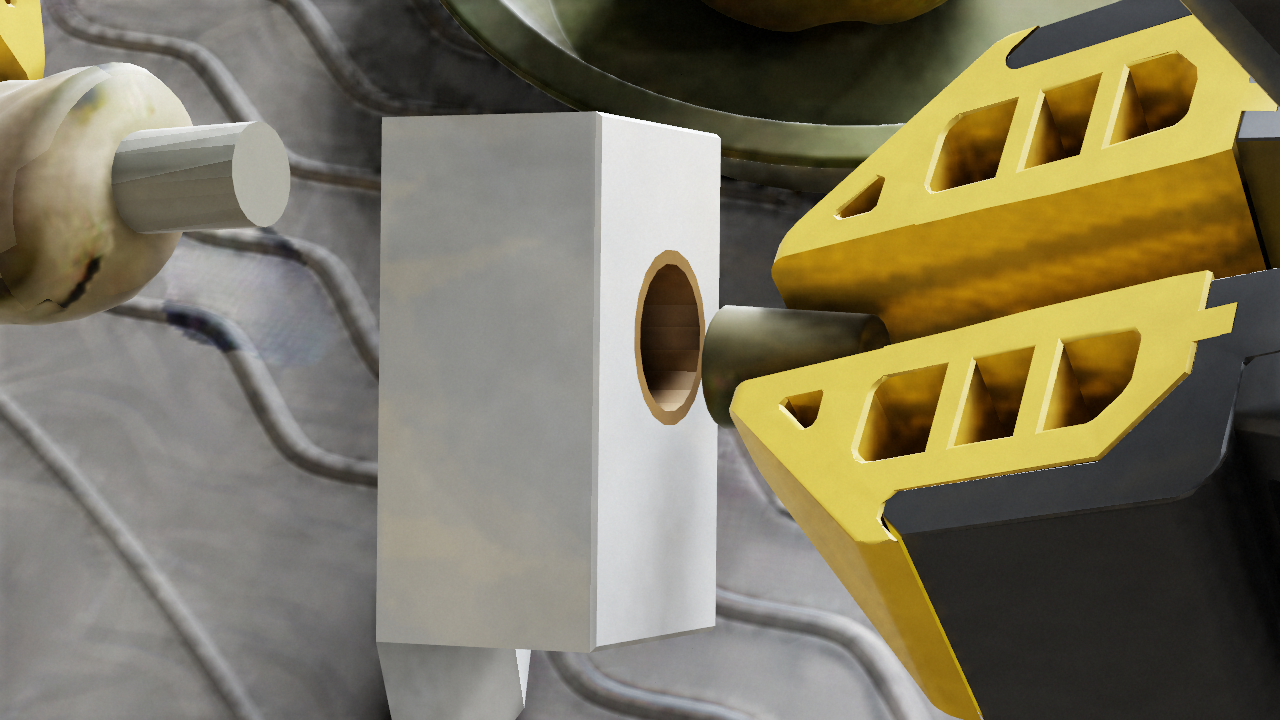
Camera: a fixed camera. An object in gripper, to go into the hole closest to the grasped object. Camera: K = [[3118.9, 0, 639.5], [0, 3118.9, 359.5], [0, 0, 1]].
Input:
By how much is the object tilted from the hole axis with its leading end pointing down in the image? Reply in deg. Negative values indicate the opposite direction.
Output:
-1

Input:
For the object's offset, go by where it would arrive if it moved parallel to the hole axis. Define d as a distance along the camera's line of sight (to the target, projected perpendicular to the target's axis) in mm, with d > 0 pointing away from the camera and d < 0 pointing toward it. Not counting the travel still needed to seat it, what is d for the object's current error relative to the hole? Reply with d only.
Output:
5.5

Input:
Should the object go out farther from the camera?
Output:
No

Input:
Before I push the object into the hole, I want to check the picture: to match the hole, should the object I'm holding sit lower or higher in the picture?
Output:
higher

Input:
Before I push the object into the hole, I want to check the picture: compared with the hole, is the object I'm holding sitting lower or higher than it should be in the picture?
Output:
lower

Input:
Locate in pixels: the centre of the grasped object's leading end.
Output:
(724, 366)

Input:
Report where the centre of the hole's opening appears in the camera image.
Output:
(670, 337)

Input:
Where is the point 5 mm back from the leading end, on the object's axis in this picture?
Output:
(765, 367)

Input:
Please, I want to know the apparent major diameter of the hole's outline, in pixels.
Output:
147

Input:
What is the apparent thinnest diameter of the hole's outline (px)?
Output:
60

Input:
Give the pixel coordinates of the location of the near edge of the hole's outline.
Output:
(639, 336)

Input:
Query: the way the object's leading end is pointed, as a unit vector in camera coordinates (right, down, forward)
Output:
[-0.91, -0.02, 0.42]

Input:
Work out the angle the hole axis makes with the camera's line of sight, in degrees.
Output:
66

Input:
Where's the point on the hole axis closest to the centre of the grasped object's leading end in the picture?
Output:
(705, 337)

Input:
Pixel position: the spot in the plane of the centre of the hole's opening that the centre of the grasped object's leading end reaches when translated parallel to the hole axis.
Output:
(690, 366)

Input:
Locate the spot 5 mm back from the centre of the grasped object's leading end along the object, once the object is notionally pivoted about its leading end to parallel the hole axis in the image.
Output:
(765, 367)
